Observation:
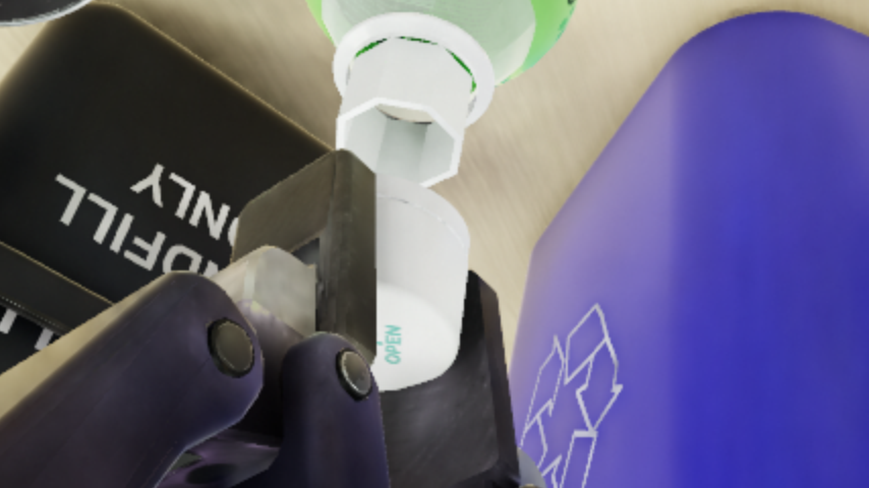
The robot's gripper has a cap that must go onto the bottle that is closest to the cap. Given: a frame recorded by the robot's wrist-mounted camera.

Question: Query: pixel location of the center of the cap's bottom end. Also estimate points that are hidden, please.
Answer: (378, 233)
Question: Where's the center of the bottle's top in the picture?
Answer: (398, 146)
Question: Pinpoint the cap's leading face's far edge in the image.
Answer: (367, 285)
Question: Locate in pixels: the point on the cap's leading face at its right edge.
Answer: (468, 251)
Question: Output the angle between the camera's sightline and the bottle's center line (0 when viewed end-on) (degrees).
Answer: 47°
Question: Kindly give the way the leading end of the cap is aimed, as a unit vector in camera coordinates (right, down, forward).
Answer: [0.10, -0.72, 0.69]
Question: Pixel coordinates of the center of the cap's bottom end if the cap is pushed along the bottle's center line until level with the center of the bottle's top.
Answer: (402, 126)
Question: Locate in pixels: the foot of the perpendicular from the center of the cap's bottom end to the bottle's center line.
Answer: (374, 252)
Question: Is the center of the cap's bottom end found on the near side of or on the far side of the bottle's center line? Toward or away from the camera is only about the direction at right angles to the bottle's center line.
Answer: near side
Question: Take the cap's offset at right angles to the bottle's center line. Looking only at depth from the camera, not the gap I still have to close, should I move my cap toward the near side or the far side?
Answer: Toward the far side.
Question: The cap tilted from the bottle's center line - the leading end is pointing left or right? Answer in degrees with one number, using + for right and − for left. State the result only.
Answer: -1
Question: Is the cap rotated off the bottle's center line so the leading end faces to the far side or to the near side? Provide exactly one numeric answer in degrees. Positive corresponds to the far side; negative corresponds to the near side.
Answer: 1
